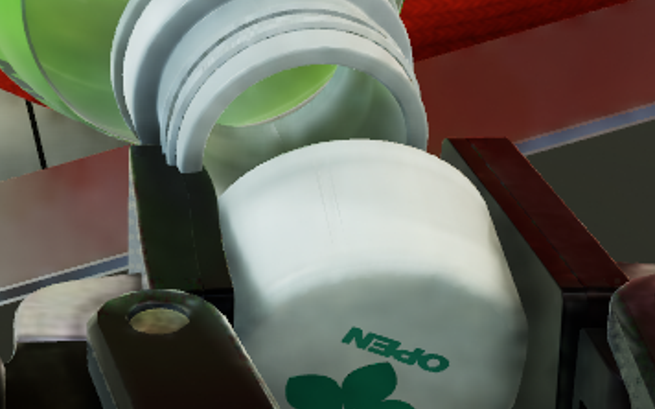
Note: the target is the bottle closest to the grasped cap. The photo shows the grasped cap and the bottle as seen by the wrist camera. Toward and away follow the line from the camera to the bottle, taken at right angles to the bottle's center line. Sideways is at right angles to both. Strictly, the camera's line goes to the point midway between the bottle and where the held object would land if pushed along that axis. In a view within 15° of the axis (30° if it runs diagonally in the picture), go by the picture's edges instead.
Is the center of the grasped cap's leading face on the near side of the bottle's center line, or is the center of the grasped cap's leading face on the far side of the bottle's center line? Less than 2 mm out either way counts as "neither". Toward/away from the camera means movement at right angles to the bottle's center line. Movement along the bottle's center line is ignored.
far side
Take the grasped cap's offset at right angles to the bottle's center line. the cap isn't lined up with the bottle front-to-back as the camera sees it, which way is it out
back, away from the camera
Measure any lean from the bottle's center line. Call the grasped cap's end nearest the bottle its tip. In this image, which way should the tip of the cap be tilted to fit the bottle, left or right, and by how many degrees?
Left, 8 degrees
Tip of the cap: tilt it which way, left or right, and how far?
8° to the left
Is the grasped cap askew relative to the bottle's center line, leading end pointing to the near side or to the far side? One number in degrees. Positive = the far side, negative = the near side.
-3
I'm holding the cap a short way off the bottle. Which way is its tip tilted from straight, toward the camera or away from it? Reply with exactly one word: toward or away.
toward
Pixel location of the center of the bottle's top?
(306, 156)
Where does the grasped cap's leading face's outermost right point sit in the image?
(485, 200)
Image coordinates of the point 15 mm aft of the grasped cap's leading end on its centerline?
(367, 362)
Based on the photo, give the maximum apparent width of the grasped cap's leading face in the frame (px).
302 px
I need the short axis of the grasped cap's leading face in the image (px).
214 px
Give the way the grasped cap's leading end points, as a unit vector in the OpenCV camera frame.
[0.00, -0.58, 0.82]
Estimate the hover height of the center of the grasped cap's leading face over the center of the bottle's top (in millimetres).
5 mm
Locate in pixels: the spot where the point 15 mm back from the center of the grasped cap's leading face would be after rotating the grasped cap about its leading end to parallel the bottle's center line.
(386, 348)
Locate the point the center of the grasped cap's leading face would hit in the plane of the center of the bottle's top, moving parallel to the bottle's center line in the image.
(325, 217)
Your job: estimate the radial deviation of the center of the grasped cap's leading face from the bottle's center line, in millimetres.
8 mm
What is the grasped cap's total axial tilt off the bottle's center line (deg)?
9°
